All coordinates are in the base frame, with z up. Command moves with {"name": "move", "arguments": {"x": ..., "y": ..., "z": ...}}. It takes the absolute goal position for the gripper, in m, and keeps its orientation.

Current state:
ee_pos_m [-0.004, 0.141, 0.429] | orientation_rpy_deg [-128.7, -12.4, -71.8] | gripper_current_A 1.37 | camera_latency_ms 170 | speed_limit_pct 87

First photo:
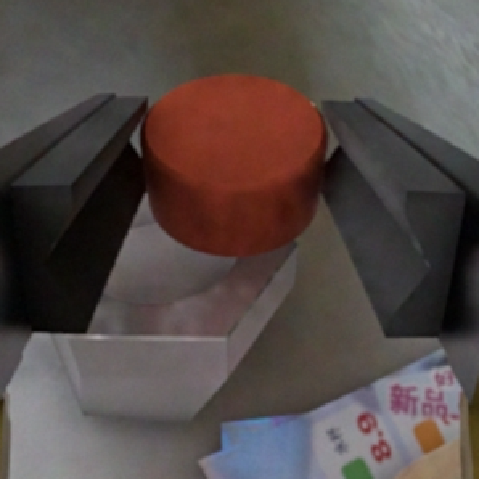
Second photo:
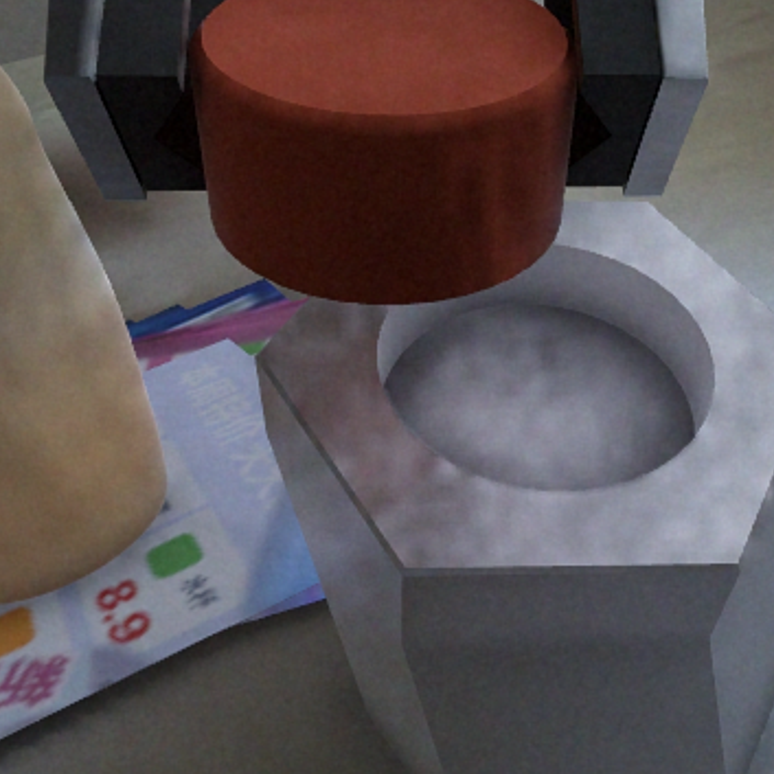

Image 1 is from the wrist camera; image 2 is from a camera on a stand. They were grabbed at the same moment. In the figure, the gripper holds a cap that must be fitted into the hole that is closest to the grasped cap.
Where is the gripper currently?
[-0.004, 0.141, 0.429]

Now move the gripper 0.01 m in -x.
{"name": "move", "arguments": {"x": -0.014, "y": 0.141, "z": 0.429}}
